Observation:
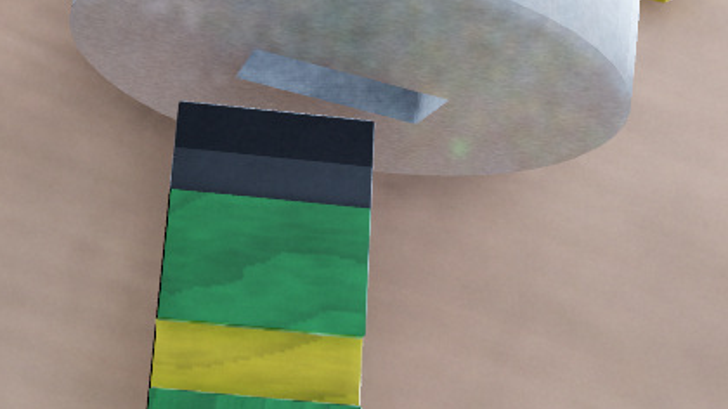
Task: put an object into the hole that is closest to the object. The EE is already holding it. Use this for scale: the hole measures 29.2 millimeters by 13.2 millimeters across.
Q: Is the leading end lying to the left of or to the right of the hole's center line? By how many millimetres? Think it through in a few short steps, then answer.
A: Leading end at (273, 122), hole at (339, 88)
Gap along the axis ≈ 7.1 mm
Pushed straight in, it lands at (281, 78)
Its miss has a component of 58.8 px to the left
Scale that way ≈ 6.77 px/mm
Offset = 58.8 / 6.77 = 8.7 mm
Answer: left, 8.7 mm
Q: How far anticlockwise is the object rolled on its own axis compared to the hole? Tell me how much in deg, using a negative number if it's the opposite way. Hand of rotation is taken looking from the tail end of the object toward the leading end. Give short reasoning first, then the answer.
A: Across its leading end, its midline runs from (177, 113) to (367, 132)
Matched to the hole, that would run from (178, 108) to (364, 136)
So it's rolled about 8° anticlockwise
Answer: 8
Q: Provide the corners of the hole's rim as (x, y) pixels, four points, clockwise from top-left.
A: (255, 48), (449, 100), (415, 124), (235, 77)
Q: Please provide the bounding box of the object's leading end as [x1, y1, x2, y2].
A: [176, 99, 375, 144]
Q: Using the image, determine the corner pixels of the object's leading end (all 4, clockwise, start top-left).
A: (178, 99), (375, 119), (360, 144), (176, 125)
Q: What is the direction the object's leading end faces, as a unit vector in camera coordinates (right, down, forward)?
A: [0.08, -0.94, 0.33]
